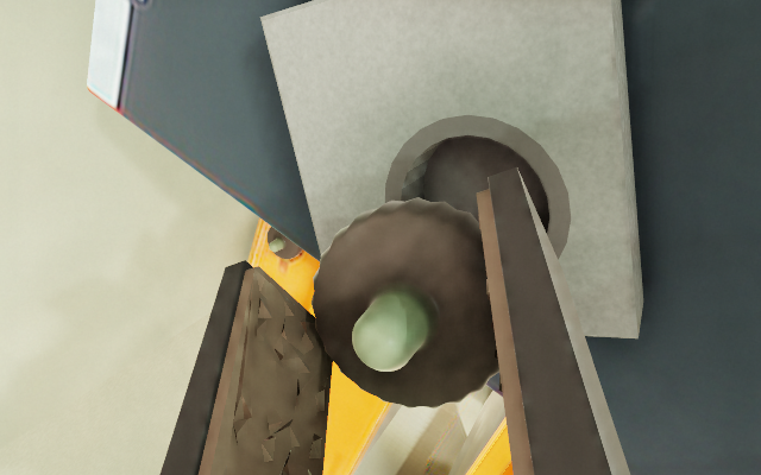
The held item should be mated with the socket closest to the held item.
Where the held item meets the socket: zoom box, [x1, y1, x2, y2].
[240, 40, 630, 430]
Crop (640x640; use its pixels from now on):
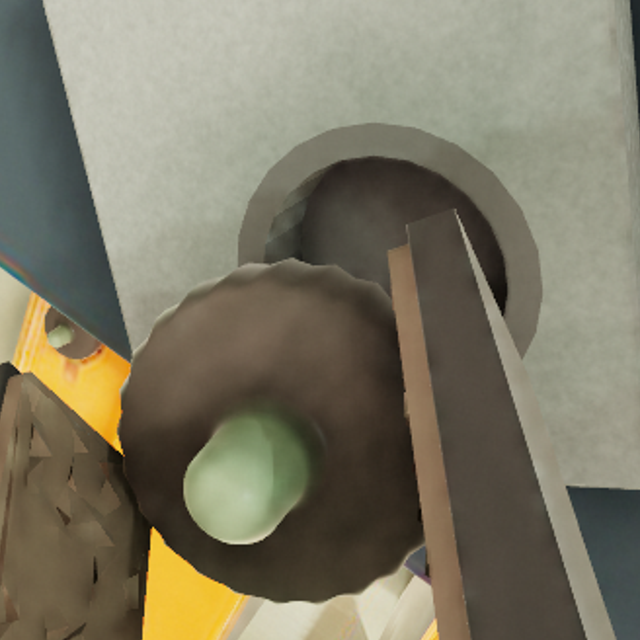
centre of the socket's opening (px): (377, 282)
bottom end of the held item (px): (295, 420)
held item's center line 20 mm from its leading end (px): (239, 486)
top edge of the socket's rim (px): (386, 156)
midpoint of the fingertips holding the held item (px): (251, 385)
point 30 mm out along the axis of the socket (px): (296, 361)
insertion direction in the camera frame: [0.46, -0.35, 0.82]
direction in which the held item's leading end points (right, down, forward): [0.31, -0.20, 0.93]
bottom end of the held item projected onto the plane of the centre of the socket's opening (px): (401, 303)
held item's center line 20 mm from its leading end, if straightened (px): (208, 515)
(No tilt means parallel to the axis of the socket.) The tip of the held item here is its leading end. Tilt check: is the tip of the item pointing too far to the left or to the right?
left
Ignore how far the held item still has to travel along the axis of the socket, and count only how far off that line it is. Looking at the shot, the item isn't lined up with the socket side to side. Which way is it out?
Right
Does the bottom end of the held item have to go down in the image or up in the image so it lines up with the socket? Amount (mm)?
up, 3 mm
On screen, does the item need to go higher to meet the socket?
Yes
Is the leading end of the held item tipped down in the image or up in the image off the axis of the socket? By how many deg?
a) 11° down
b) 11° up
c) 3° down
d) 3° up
a
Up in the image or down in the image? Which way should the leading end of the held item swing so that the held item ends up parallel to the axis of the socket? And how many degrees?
up, 11°
